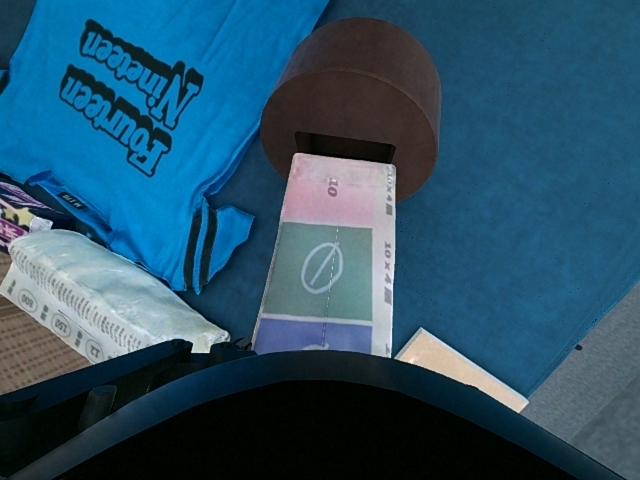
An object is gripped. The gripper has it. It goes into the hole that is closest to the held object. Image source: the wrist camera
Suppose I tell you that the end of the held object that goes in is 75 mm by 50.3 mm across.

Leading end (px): (341, 177)
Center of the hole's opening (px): (342, 163)
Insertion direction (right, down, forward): [0.25, -0.90, 0.36]
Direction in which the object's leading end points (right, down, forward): [0.13, -0.92, 0.36]
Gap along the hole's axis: 13 mm
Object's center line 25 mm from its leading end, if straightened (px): (334, 203)
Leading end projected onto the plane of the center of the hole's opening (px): (344, 164)

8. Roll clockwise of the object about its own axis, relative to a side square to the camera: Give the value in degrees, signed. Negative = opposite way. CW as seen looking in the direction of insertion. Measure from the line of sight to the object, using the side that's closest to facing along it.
3

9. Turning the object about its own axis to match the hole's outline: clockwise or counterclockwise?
Counterclockwise

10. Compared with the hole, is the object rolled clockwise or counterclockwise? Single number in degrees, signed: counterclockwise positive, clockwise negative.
-6

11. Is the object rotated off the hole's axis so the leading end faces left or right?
Left

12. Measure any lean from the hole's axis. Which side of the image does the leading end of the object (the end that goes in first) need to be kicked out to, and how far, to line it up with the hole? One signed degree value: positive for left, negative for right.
-7°
